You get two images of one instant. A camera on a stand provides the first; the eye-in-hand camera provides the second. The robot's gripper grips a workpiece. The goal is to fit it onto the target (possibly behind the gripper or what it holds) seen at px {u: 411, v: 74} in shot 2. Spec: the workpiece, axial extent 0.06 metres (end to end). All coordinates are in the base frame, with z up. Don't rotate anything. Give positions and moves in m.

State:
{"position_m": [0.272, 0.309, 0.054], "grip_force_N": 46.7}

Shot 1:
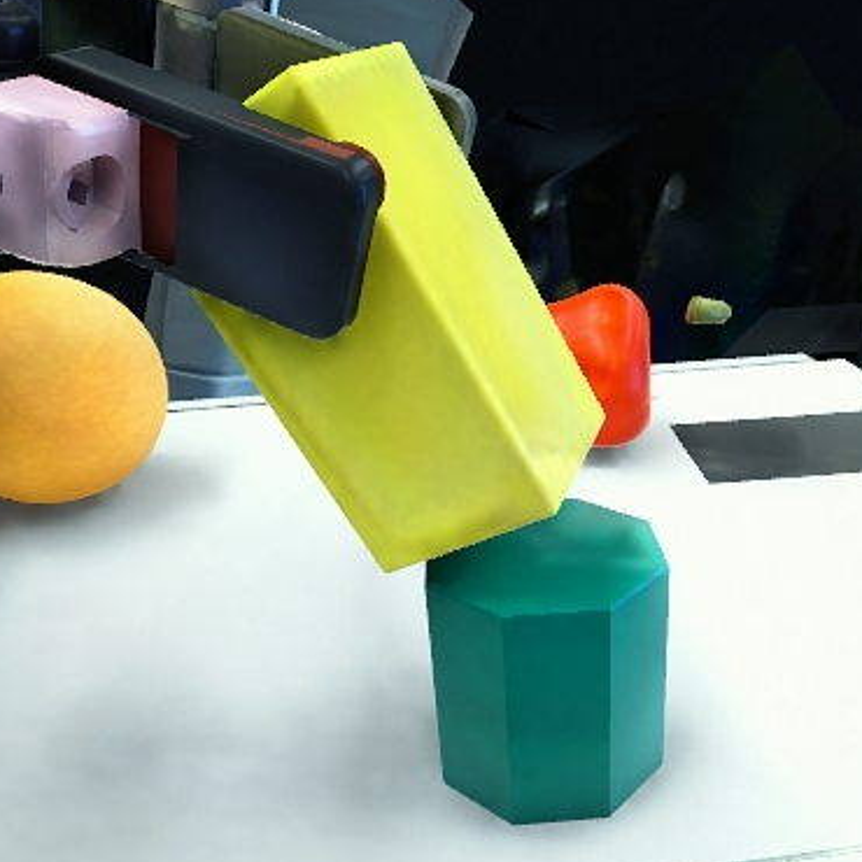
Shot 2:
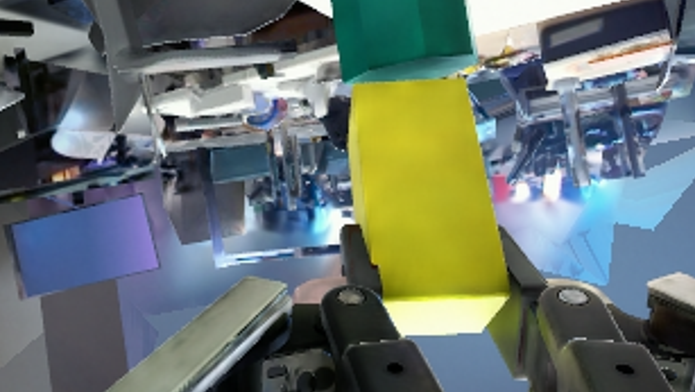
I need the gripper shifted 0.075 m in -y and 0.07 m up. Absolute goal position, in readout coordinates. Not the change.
[0.272, 0.234, 0.124]
